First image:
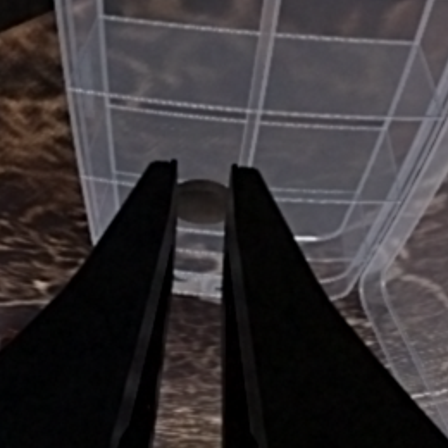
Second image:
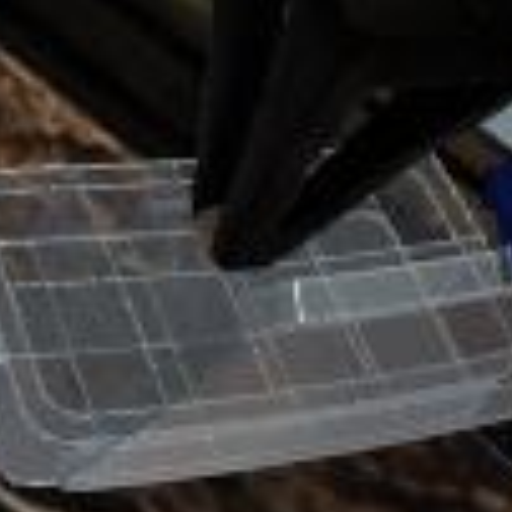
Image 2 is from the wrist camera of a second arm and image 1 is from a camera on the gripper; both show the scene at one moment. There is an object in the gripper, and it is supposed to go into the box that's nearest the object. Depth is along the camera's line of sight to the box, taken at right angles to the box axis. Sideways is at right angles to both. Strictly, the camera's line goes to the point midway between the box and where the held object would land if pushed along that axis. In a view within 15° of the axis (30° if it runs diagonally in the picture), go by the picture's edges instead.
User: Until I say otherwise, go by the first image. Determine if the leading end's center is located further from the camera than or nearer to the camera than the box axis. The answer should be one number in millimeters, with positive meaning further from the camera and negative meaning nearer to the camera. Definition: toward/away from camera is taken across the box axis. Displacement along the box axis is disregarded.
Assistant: 10.4

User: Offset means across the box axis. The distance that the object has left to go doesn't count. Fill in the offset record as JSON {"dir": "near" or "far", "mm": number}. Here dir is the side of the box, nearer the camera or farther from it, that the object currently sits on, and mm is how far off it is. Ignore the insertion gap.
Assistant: {"dir": "far", "mm": 10.4}
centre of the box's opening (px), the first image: (161, 149)
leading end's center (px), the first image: (203, 192)
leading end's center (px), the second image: (215, 239)
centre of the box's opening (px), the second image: (241, 211)
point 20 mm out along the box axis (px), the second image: (288, 131)
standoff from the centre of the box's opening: 0.7 mm
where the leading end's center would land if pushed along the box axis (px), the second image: (213, 242)
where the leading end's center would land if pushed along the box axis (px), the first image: (203, 189)

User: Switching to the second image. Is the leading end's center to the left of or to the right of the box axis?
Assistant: left
